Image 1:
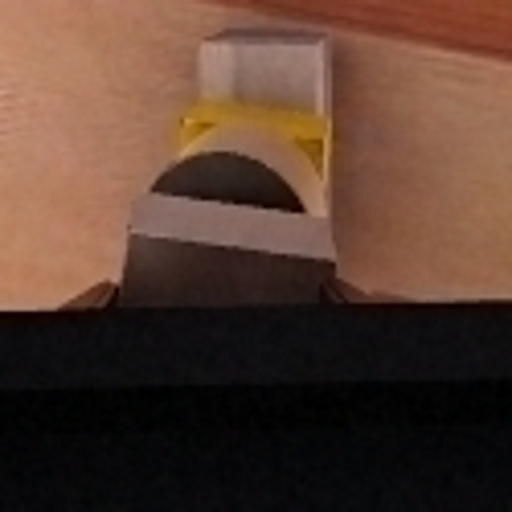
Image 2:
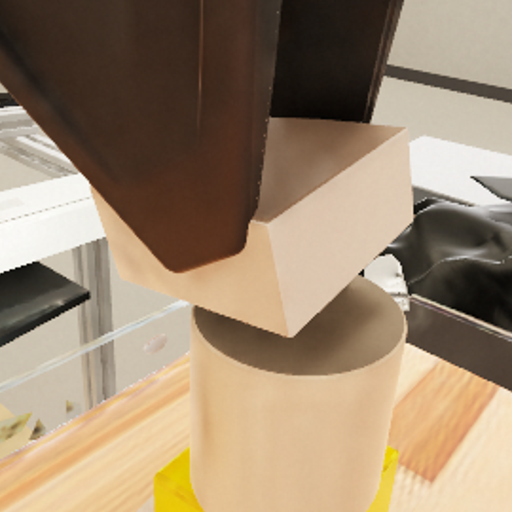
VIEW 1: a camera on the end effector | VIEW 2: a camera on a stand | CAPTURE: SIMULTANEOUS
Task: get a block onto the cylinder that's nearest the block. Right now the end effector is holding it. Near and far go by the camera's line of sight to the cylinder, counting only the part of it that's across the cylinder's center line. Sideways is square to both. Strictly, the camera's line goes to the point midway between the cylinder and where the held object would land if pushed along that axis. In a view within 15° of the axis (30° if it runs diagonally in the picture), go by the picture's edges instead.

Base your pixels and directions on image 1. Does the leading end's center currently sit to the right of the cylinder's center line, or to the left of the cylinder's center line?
right

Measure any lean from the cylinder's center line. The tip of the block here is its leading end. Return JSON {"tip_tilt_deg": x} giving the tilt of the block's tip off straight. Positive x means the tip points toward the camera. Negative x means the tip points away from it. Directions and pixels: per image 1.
{"tip_tilt_deg": 4.1}

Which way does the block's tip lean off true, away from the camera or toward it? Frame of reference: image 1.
Toward

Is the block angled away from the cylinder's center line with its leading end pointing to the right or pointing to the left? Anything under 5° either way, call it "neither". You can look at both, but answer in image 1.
left

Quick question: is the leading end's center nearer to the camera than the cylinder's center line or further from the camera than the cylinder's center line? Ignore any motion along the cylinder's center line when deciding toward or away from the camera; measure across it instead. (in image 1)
further

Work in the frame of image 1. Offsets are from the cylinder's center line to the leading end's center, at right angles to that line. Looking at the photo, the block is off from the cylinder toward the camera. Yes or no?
No

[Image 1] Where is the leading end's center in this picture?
(217, 300)

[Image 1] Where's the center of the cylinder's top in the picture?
(222, 250)

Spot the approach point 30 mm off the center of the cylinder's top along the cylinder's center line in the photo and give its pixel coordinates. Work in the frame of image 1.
(188, 313)

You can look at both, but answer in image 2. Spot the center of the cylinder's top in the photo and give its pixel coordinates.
(301, 308)

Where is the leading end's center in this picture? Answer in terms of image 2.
(273, 250)

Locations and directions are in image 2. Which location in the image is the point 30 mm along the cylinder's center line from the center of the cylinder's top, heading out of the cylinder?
(321, 97)

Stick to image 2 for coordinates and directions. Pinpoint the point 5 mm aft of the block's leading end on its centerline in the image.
(267, 218)

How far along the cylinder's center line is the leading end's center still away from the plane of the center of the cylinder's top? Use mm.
8.0 mm

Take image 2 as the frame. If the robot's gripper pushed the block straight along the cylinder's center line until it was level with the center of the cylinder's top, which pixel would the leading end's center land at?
(269, 299)

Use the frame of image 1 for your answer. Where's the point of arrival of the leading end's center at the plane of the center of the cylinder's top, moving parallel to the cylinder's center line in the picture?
(225, 284)

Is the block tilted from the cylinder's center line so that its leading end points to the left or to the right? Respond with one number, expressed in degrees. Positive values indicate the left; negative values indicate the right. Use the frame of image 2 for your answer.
-12.9

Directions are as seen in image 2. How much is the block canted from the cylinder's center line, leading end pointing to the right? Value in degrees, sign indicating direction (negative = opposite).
12.9

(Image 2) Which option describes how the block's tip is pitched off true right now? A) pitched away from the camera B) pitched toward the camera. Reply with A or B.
A

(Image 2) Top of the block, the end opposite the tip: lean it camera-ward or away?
Away
